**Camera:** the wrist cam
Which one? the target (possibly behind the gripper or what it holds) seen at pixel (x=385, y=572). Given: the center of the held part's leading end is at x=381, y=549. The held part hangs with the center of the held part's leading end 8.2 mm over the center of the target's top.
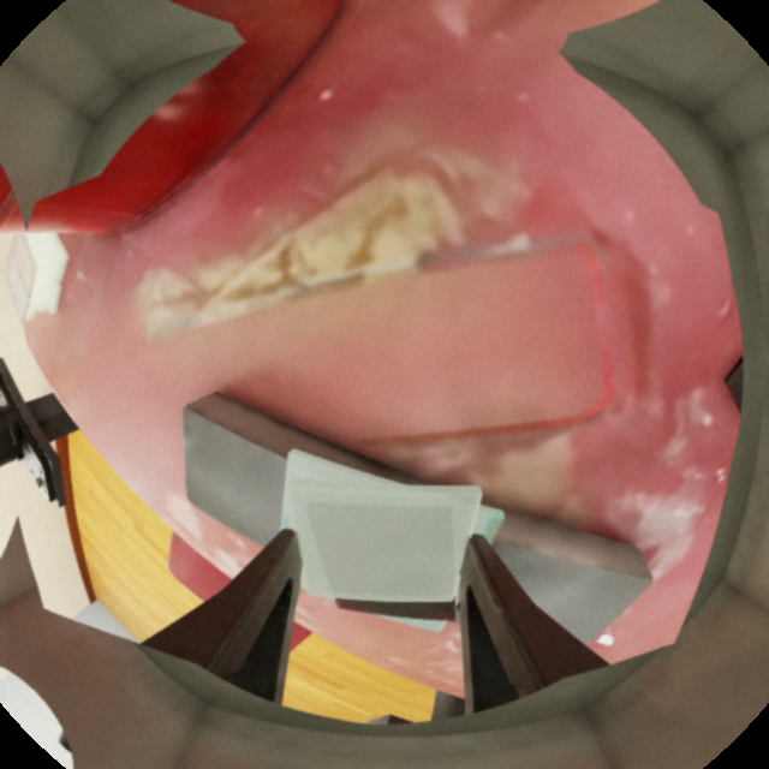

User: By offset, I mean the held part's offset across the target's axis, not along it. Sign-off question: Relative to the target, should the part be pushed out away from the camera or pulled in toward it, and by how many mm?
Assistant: Out away from the camera, 18.7 mm

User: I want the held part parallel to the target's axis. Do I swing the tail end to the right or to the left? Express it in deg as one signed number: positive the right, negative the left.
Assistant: -13

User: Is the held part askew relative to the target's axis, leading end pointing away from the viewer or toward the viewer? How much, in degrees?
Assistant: 3° toward

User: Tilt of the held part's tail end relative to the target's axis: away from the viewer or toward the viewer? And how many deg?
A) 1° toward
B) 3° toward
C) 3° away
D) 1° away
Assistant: C

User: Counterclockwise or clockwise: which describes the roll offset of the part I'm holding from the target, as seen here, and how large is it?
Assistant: Clockwise, 10°.

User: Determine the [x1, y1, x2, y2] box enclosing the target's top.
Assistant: [305, 505, 456, 621]

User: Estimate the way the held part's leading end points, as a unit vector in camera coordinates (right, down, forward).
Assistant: [0.03, -0.36, 0.93]

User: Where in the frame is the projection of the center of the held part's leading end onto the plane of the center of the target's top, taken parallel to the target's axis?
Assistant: x=387, y=533
